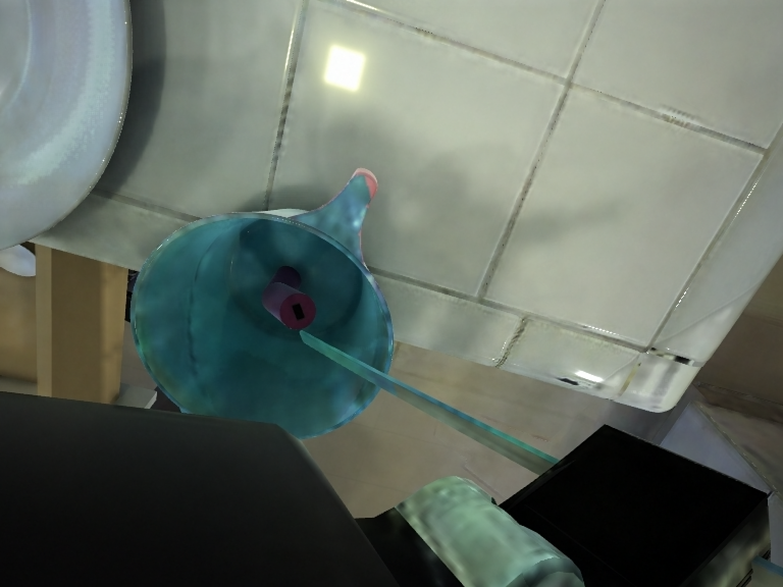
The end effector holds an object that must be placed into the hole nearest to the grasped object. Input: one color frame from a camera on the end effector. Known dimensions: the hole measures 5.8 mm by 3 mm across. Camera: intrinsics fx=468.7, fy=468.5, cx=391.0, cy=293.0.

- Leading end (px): [302, 336]
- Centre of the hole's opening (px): [298, 311]
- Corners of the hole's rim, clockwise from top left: [292, 306], [299, 303], [304, 317], [297, 320]
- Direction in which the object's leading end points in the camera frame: [-0.53, -0.11, 0.84]
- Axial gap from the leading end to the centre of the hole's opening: 7.8 mm
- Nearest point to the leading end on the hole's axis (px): [304, 315]
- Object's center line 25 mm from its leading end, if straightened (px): [323, 353]
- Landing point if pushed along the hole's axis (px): [296, 331]
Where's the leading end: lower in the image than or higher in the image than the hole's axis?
Lower
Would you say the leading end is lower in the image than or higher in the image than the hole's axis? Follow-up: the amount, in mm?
7.6 mm lower
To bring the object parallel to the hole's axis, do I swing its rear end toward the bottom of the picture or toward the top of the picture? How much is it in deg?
1° down
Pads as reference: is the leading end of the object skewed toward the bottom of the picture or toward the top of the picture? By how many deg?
0°
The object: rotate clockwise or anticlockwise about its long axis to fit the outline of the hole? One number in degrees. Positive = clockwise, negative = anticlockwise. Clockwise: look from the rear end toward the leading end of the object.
+1
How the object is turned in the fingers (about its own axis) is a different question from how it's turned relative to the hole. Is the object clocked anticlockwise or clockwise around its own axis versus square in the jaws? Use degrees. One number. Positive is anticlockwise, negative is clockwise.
+2
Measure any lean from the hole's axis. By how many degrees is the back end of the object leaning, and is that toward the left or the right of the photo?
6°, toward the right.
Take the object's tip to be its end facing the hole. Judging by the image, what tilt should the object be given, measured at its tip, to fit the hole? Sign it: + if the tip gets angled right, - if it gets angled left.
6°
